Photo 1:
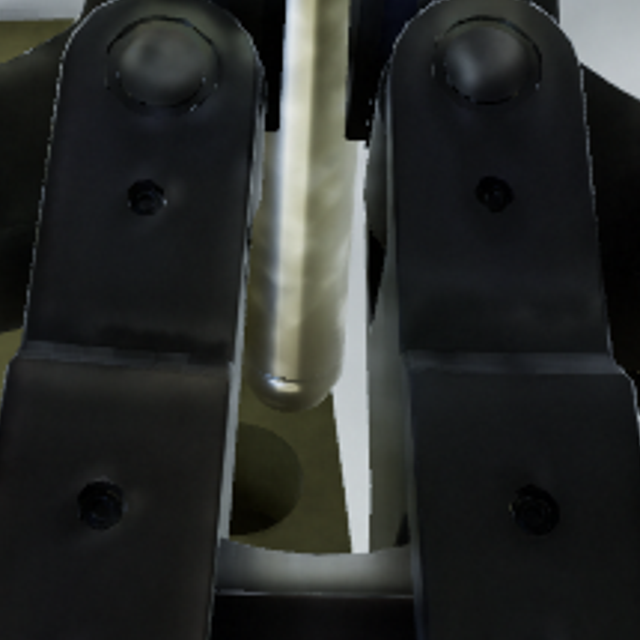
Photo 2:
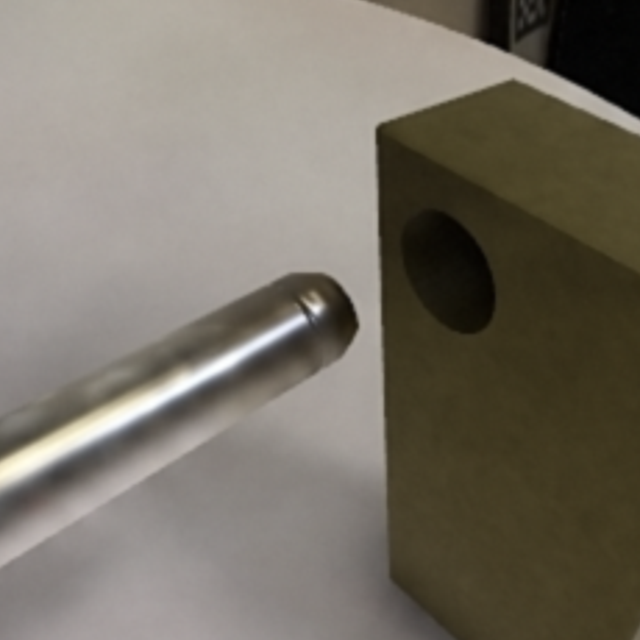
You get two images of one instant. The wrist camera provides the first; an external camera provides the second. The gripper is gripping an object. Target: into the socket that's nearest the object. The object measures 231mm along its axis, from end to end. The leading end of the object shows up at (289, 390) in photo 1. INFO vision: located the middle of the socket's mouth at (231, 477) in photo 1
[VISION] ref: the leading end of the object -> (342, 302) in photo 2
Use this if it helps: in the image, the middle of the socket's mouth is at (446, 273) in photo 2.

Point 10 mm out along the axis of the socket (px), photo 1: (231, 413)
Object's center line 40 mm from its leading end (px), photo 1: (308, 84)
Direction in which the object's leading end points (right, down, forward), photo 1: [-0.04, 0.75, 0.67]
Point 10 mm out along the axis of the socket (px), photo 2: (381, 310)
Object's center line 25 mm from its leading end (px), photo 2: (122, 411)
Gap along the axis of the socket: 1.0 cm
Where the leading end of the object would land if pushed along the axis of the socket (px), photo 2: (409, 267)
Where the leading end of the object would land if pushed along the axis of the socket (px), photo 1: (287, 457)
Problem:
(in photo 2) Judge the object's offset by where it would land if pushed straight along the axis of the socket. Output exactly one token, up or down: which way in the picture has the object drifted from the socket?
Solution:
up
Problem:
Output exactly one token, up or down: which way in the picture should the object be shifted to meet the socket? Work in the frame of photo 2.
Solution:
down
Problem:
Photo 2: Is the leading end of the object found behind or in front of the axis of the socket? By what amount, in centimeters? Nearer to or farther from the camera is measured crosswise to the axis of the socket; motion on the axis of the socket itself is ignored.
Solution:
Behind, 0.6 cm
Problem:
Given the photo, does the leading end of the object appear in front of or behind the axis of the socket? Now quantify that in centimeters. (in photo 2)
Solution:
Behind, 0.6 cm
